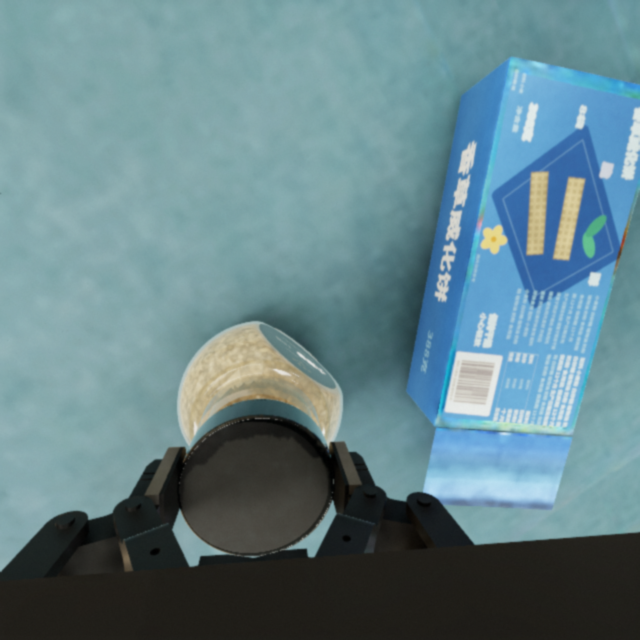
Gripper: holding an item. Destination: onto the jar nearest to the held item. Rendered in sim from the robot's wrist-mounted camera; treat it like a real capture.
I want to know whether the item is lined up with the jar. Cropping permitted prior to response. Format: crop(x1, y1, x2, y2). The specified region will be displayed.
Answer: crop(110, 310, 390, 590)
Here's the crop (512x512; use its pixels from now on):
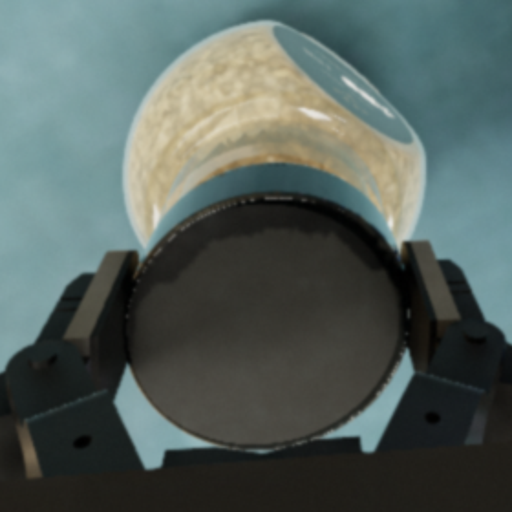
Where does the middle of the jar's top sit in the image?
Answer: (273, 253)
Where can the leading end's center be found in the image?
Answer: (273, 283)
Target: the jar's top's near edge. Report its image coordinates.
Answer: (280, 141)
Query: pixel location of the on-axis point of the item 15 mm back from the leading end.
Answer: (271, 318)
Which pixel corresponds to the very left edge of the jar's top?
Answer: (150, 251)
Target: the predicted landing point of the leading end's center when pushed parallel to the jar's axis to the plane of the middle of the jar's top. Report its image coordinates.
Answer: (273, 274)
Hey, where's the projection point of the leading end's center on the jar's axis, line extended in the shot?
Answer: (272, 262)
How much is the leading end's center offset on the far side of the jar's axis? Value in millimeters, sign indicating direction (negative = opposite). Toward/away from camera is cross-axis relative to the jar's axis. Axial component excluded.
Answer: 6
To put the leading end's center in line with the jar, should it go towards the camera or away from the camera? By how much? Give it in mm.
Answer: Towards, 6 mm
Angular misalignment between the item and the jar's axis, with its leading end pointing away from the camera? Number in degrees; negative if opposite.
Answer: 1
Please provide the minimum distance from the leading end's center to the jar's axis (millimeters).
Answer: 6 mm
